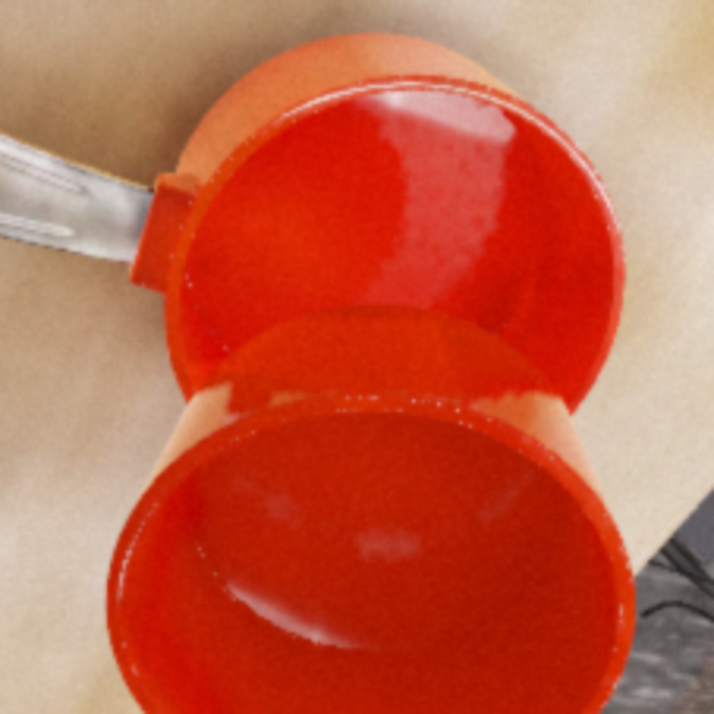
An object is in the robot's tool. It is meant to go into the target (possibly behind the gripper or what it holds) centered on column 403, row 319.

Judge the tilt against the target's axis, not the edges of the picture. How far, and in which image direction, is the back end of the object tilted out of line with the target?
9° to the left
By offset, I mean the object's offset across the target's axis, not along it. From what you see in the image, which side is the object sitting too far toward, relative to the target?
The left
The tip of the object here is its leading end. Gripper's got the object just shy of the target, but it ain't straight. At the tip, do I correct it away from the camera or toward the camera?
Toward
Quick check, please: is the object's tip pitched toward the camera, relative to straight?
No
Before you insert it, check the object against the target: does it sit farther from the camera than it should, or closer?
Farther
